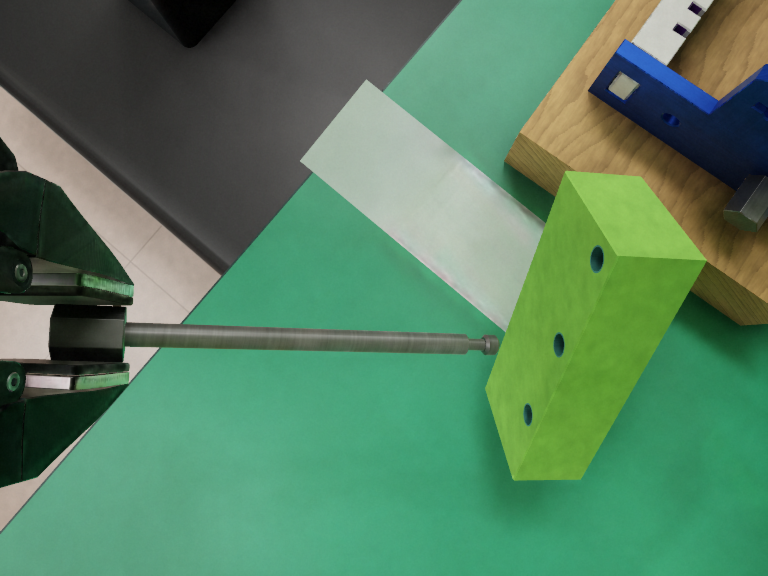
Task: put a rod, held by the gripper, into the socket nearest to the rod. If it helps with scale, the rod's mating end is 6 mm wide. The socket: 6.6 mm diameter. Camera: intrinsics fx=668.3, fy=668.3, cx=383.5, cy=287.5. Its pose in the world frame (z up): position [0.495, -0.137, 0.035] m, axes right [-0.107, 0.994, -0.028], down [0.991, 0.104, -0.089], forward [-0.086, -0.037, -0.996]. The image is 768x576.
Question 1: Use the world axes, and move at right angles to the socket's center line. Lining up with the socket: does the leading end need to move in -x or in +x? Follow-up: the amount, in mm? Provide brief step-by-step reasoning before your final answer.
Move down in the image ≈ -0.6 mm, along [1.00, 0.08, -0.01]
Move away from the camera ≈ -1.5 mm, along [0.01, -0.22, -0.98]
x: -0.6 × 1.0 + -1.5 × 0.01 = -0.6 mm
Final answer: -x, 0.6 mm

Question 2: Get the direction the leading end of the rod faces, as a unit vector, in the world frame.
[-0.08, 0.93, -0.35]

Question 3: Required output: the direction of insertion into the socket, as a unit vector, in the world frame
[-0.08, 0.97, -0.22]

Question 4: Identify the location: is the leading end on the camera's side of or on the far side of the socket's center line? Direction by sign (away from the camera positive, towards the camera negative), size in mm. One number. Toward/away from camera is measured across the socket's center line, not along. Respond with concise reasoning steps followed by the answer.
Leading end at x=495, y=345, socket at x=558, y=344
Gap along the axis ≈ 19.0 mm
Pushed straight in, it lands at x=556, y=346
Its miss has a component of 2.3 px away from the camera
Scale that way ≈ 1.5 px/mm
Offset = 2.3 / 1.5 = 1.5 mm
Final answer: 1.5

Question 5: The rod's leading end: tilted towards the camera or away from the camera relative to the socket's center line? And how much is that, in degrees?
Away, 8°

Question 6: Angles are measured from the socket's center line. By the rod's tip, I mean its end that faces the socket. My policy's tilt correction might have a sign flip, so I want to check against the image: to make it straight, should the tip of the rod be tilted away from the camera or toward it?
The tip should be tilted toward the camera.
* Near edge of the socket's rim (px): x=563, y=344
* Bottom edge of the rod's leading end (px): x=495, y=355
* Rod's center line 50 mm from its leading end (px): x=329, y=340
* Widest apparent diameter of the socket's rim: 22 px
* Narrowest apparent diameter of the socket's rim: 10 px
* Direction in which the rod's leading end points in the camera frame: [0.95, 0.05, 0.32]
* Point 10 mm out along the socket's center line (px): x=527, y=344
